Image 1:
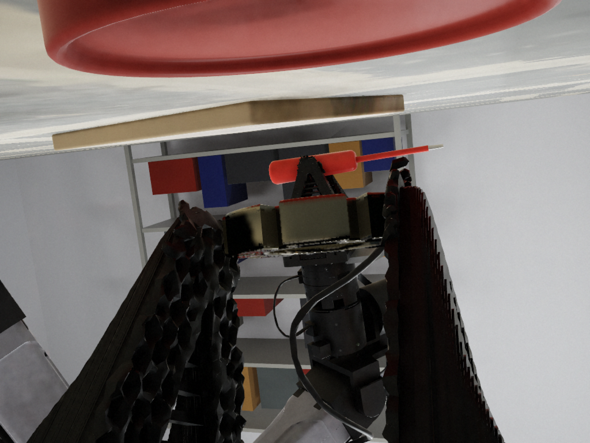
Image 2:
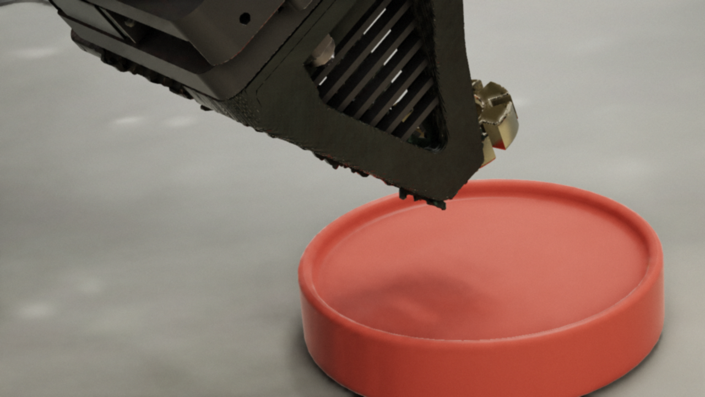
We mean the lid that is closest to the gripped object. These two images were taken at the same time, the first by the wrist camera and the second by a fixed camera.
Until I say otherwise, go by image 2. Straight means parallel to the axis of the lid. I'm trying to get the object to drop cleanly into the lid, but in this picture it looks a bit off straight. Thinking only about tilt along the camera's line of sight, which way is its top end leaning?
Toward the camera
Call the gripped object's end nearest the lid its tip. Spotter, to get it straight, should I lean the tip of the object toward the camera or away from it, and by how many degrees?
Toward the camera, 5°
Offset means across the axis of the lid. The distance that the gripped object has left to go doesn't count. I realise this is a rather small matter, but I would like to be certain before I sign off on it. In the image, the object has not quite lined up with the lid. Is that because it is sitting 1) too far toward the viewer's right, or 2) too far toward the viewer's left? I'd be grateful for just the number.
2
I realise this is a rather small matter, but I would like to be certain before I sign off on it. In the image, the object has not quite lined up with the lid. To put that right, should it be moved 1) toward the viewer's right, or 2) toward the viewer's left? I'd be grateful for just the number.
1
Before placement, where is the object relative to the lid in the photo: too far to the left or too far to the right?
It's too far to the left.
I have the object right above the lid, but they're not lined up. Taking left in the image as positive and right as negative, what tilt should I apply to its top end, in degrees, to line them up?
-14°
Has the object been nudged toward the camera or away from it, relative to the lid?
Toward it
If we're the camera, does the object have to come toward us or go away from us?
away from us
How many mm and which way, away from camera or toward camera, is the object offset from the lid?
2.2 mm toward the camera.
